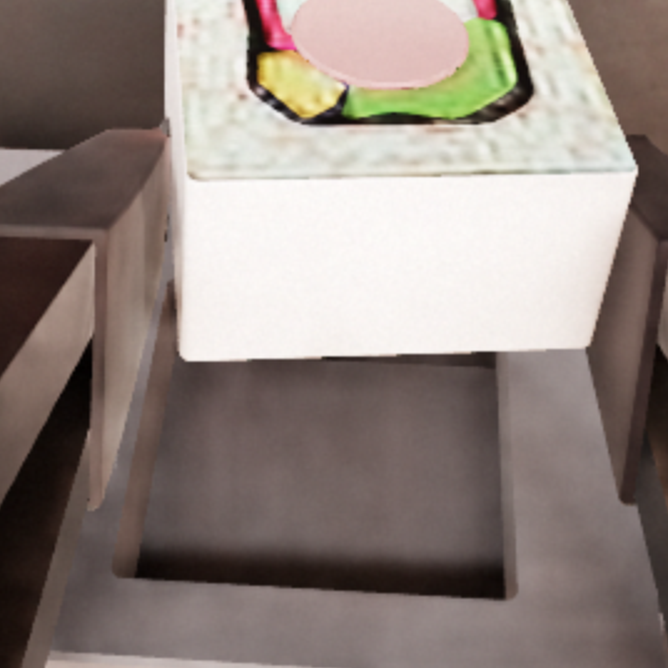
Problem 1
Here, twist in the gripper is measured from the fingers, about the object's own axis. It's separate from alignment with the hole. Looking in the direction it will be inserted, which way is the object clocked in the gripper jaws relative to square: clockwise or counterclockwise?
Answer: Counterclockwise

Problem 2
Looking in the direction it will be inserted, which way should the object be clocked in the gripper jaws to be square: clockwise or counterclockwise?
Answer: Clockwise

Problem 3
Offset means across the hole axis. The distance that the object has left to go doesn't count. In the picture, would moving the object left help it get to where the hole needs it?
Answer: Yes

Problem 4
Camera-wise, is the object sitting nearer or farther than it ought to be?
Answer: farther

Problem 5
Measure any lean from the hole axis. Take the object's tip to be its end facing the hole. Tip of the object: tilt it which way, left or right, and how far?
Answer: 5° to the right

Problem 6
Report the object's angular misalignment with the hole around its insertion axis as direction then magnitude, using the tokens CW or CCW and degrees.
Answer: CCW 10

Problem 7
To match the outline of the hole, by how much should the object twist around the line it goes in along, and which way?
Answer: Clockwise, 10°.

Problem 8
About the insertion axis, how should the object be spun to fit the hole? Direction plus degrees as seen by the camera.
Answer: CW 10°
